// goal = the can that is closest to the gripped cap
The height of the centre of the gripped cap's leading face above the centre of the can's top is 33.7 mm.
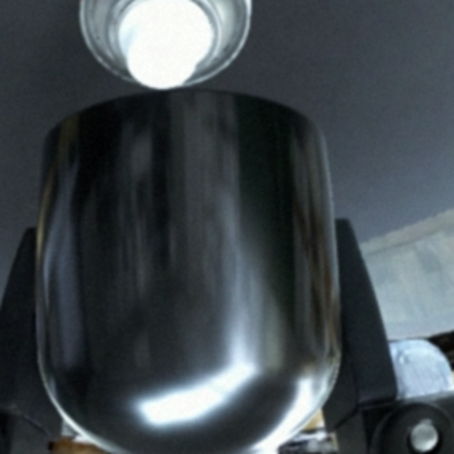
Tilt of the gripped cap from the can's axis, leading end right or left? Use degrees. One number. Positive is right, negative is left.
-3
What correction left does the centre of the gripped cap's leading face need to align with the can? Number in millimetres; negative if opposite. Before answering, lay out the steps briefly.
Leading end at (183, 161), can at (160, 62)
Gap along the axis ≈ 33.7 mm
Pushed straight on, it lands at (182, 64)
Its miss has a component of 22.0 px right
Scale that way ≈ 4.03 px/mm
Offset = 22.0 / 4.03 = 5.5 mm
Final answer: 5.5
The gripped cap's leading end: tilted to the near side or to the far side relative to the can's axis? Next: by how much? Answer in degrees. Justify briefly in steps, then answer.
If it were straight, the gripped cap would be seen about 46° from end-on
It's seen about 69° from end-on
Its tail end leans 69 - 46 = 23° to the far side, so its leading end points to the near side
Final answer: near side, 23°
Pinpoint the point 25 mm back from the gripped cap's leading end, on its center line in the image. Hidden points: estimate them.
(187, 295)
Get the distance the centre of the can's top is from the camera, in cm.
10.3 cm
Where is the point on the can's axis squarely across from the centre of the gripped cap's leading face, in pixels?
(154, 159)
